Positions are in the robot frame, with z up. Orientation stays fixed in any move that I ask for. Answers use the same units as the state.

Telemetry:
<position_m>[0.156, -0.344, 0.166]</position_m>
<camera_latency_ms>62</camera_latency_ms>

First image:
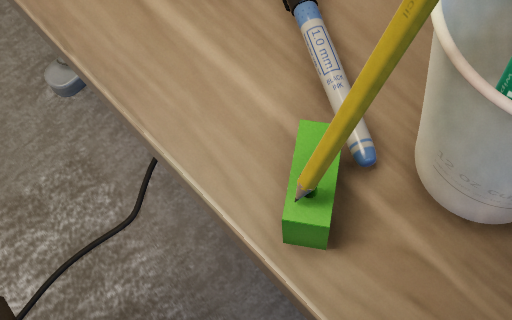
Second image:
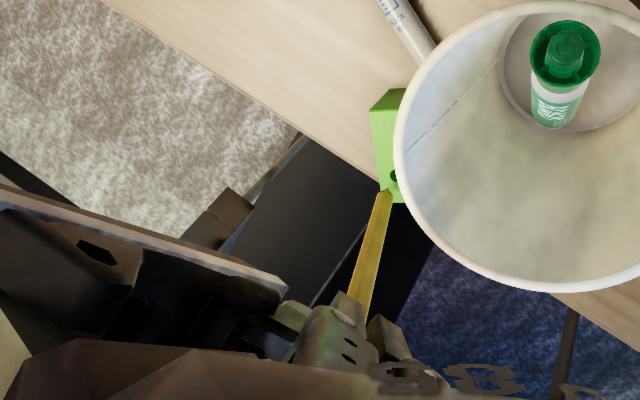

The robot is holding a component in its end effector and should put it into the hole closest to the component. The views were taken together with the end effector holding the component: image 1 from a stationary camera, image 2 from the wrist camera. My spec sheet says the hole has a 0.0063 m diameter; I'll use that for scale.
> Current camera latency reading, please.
62 ms
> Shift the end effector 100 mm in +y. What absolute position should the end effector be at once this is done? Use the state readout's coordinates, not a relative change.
[0.156, -0.244, 0.166]
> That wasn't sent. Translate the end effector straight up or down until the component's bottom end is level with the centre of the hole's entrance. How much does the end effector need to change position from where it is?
[0.000, 0.000, -0.001]
